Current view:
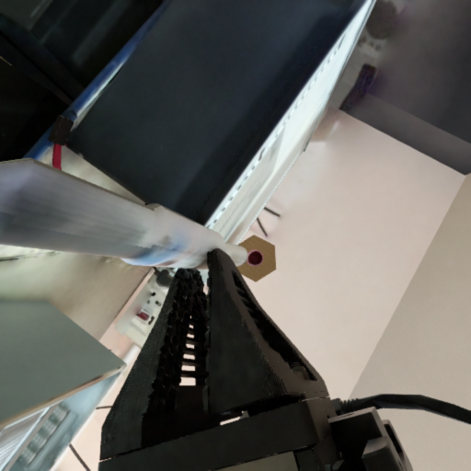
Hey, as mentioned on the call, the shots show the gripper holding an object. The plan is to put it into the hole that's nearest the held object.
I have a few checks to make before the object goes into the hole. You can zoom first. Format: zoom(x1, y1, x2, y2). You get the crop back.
zoom(200, 200, 300, 300)
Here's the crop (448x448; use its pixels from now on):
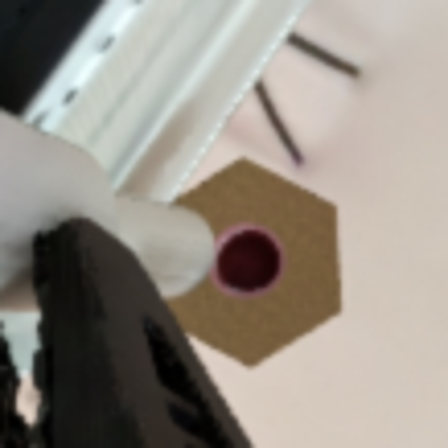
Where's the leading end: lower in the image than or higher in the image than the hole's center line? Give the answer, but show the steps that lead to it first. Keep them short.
Leading end at [169, 251], hole at [246, 261]
Gap along the axis ≈ 139.3 mm
Pushed straight in, it lands at [222, 254]
Its miss has a component of 6.9 px toward the top of the picture
Scale that way ≈ 3.4 px/mm
Offset = 6.9 / 3.4 = 2.0 mm
Answer: higher
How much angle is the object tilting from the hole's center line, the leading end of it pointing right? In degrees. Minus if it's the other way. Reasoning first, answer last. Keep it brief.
Leading end at [169, 251]
50 mm back along its center line: [36, 217]
If it were straight, that would be at [125, 249]
The difference has a component of 92.1 px left
At about 7.58 px/mm, that's 92.1 / 7.58 = 12.2 mm
Its tail end leans asin(12.2 / 50) = 14° that way, so its leading end points right
Answer: +14
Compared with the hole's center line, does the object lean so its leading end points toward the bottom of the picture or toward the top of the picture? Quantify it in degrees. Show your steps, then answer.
Leading end at [169, 251]
50 mm back along its center line: [36, 217]
If it were straight, that would be at [125, 249]
The difference has a component of 32.3 px toward the top of the picture
At about 7.71 px/mm, that's 32.3 / 7.71 = 4.2 mm
Its tail end leans asin(4.2 / 50) = 5° that way, so its leading end points toward the bottom of the picture
Answer: down, 5 deg
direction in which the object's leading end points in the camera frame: [0.36, 0.17, 0.92]
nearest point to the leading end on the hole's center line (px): [209, 263]
